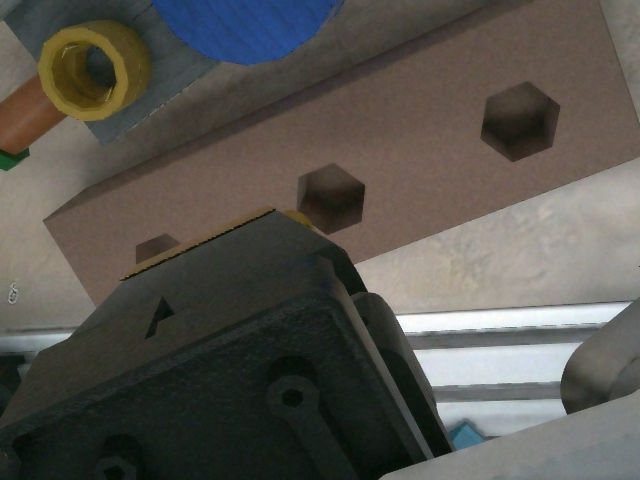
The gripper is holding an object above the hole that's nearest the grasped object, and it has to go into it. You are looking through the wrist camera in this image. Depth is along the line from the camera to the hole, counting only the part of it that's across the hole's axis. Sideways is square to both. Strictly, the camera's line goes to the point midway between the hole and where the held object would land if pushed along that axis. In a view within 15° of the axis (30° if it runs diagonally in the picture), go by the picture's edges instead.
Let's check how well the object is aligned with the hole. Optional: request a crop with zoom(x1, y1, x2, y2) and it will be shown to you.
zoom(210, 90, 390, 270)
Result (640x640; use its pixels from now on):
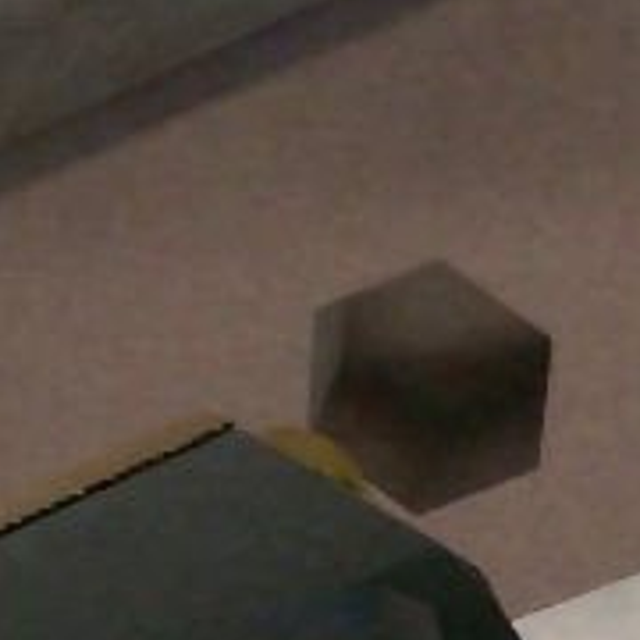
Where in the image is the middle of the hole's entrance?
(427, 389)
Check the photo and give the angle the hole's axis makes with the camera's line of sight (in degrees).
20 deg
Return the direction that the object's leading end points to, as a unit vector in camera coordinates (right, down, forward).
[0.01, -0.43, 0.90]
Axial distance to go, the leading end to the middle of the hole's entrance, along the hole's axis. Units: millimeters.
46 mm
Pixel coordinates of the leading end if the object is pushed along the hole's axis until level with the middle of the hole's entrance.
(358, 334)
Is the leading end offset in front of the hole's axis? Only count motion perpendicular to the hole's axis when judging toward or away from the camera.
yes
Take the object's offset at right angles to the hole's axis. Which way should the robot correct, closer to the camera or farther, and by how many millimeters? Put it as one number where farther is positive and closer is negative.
+3 mm
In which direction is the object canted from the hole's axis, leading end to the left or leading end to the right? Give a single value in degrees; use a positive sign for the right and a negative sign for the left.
-8
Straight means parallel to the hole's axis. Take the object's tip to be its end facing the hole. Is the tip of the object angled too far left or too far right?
Too far left
